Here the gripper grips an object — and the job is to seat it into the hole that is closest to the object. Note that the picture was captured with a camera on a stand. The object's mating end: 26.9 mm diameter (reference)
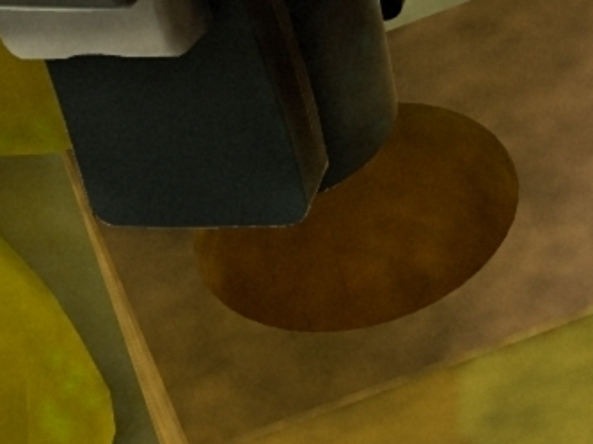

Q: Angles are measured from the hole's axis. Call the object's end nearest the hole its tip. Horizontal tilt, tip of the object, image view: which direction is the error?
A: Left

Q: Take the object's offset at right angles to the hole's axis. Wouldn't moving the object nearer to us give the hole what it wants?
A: No

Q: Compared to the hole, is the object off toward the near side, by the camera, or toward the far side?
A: Toward the near side, 2.1 mm.

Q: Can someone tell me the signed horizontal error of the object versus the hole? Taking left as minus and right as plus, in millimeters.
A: -6.3 mm
